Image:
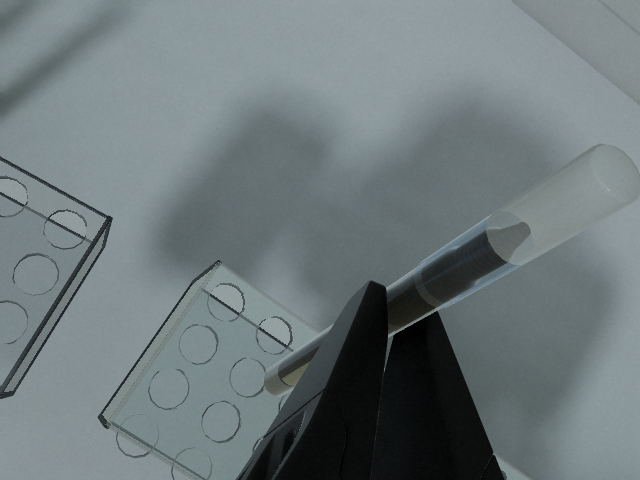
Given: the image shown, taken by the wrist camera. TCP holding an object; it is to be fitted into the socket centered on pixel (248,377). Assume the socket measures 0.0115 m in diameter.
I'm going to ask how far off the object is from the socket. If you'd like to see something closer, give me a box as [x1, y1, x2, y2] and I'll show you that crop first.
[170, 320, 320, 470]
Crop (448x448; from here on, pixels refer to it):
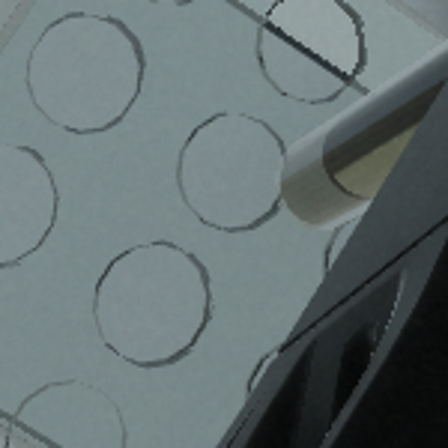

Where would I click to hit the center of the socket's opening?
[235, 171]

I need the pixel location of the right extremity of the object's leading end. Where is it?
[360, 185]

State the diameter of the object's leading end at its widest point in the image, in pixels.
95 px

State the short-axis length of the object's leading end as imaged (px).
84 px

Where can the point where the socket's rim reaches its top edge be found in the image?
[237, 113]

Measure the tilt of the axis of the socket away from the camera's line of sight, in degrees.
14°

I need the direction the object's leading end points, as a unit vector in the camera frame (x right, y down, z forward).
[-0.42, 0.41, 0.81]

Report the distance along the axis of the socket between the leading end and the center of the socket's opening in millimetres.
Hard to tell when looking along the axis: roughly 0 to 14 mm. A side view would help.

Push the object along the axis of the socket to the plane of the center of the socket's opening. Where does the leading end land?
[303, 184]

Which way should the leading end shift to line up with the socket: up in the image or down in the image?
up

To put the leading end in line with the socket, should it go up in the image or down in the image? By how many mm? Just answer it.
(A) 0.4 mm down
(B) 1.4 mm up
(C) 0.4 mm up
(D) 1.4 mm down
B

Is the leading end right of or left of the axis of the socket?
right

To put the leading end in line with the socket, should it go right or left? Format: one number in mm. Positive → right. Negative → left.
-7.3

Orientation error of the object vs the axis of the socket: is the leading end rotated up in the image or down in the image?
down

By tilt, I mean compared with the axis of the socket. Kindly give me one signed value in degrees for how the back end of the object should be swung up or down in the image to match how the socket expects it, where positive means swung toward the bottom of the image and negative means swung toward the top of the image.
+13°

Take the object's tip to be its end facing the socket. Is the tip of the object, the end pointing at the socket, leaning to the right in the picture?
No

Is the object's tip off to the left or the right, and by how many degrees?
The left, 5°
